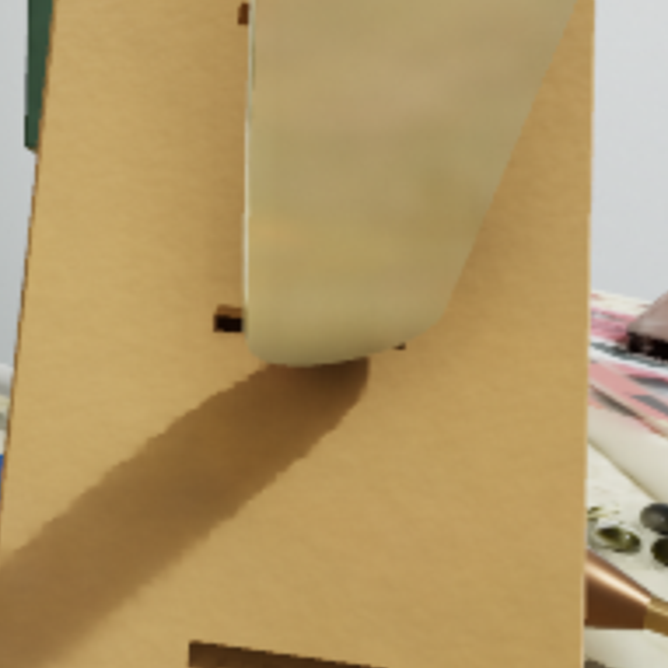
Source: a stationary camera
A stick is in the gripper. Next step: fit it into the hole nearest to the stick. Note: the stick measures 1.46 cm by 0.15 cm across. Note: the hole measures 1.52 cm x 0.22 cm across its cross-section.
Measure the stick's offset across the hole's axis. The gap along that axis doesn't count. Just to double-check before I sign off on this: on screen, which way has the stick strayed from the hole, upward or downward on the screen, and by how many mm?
Downward, 2.2 mm

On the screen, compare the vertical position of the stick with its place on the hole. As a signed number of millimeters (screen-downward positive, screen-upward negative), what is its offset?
+2.2 mm

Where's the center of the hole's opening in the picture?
(308, 326)

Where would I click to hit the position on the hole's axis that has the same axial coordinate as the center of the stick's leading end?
(309, 326)

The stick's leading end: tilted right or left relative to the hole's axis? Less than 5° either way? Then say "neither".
neither

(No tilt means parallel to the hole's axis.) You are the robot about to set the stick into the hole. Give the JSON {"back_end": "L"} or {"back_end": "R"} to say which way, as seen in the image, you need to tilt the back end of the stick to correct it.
{"back_end": "R"}

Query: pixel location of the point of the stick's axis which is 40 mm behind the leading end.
(400, 46)

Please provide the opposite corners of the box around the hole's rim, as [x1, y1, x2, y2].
[213, 304, 406, 349]

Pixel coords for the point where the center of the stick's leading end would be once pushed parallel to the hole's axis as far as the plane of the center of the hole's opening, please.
(333, 353)

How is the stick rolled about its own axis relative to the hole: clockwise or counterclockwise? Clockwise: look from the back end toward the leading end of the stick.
counterclockwise

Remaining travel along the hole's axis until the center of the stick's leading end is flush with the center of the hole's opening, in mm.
Hard to tell from nearly end-on: roughly 0 to 9 mm. A look from the side would help.

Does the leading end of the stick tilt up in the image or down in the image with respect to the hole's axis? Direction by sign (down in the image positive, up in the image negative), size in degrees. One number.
18.9

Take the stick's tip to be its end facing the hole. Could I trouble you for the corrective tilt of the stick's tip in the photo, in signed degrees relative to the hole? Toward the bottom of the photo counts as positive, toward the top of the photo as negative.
-18.9°

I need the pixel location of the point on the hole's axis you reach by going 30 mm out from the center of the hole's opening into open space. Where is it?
(383, 289)

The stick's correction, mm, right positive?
-1.9 mm

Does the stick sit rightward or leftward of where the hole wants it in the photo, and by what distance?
Rightward, 1.9 mm

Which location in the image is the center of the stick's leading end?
(334, 353)
